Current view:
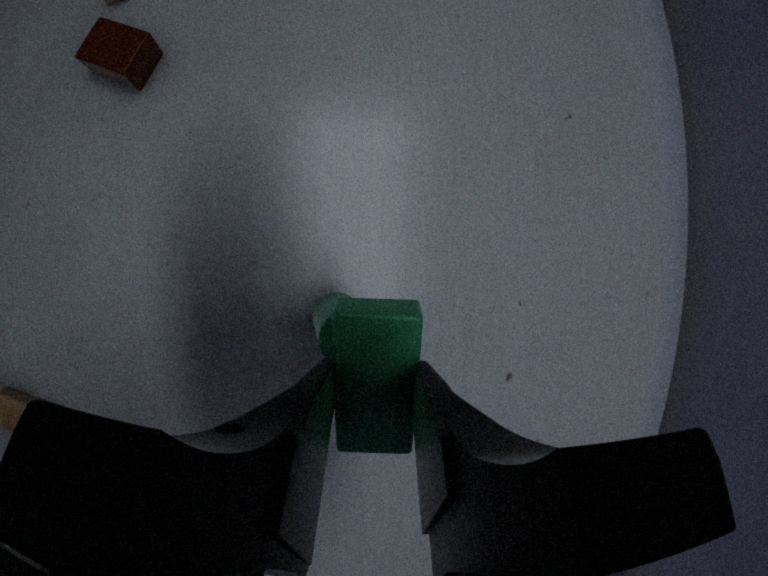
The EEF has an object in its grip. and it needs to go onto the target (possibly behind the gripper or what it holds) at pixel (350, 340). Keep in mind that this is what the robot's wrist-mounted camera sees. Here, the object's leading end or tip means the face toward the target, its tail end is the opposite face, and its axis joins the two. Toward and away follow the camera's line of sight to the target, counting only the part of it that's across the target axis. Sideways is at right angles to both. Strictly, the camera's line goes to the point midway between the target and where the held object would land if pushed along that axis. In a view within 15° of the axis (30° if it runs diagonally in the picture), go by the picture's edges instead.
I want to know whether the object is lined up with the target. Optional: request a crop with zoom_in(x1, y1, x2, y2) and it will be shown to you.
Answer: zoom_in(230, 210, 500, 480)
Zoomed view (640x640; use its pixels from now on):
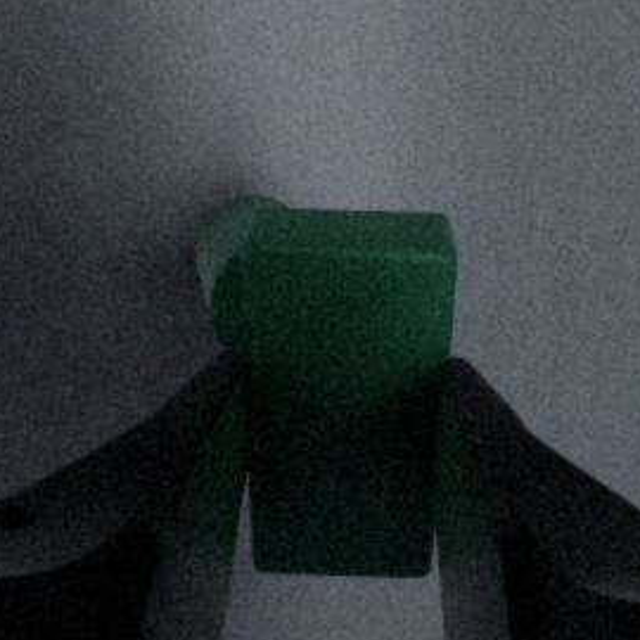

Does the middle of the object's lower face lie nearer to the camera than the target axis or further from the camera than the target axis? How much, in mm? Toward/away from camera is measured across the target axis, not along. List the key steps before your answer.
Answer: Leading end at (347, 378), target at (285, 308)
Gap along the axis ≈ 39.2 mm
Pushed straight on, it lands at (307, 316)
Its miss has a component of 18.0 px further from the camera
Scale that way ≈ 4.66 px/mm
Offset = 18.0 / 4.66 = 3.9 mm
Answer: 3.9 mm further

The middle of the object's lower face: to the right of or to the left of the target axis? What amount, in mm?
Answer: 2.9 mm right

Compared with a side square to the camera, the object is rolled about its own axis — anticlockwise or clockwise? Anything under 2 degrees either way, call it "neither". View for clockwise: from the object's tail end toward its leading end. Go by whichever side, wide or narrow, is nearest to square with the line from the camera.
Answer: neither

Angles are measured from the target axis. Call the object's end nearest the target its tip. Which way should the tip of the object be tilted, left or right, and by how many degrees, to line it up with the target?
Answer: Left, 18 degrees

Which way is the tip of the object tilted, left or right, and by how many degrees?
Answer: Right, 18 degrees

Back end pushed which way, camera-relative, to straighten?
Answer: Toward the camera.

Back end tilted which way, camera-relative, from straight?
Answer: Away from the camera.
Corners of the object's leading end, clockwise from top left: (253, 203), (450, 209), (426, 521), (261, 515)
